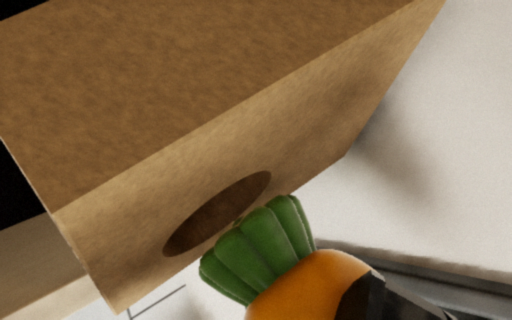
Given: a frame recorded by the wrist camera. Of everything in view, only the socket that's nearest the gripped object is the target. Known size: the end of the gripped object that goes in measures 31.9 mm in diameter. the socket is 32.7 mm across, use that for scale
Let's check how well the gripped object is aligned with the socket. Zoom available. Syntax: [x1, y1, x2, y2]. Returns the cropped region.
[140, 80, 380, 320]
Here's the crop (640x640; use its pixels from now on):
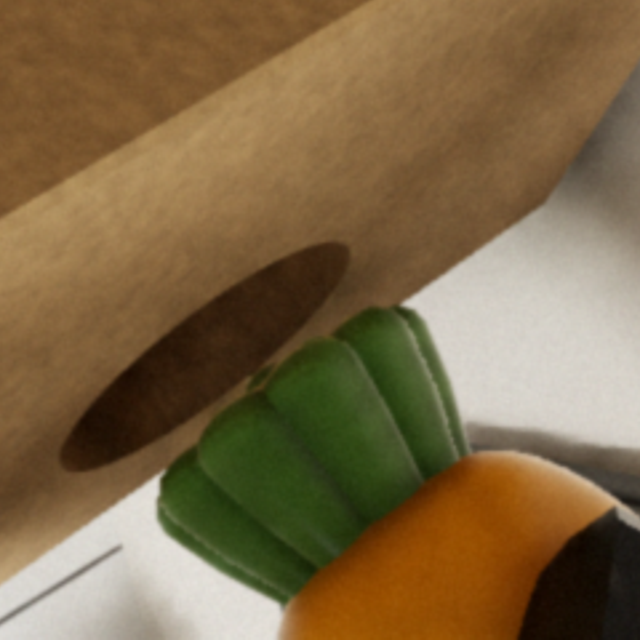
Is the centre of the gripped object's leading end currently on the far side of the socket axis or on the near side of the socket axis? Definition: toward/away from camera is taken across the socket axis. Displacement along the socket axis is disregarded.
Far side
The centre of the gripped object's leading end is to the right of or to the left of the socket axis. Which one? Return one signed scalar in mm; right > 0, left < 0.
2
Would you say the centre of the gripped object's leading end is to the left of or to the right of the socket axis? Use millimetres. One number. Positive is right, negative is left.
2
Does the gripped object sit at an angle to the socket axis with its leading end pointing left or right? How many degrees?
0.7 deg left
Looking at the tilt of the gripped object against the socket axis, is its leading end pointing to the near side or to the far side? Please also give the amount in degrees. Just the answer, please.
0.6 deg to the near side
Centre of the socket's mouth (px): (210, 359)
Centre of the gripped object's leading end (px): (256, 376)
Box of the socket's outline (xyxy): [59, 242, 350, 471]
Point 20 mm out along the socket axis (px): (344, 535)
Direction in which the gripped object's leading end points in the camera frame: [-0.62, -0.74, 0.26]
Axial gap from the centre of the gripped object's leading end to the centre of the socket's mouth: 3 mm
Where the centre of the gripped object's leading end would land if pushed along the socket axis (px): (239, 355)
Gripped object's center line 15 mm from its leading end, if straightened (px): (353, 502)
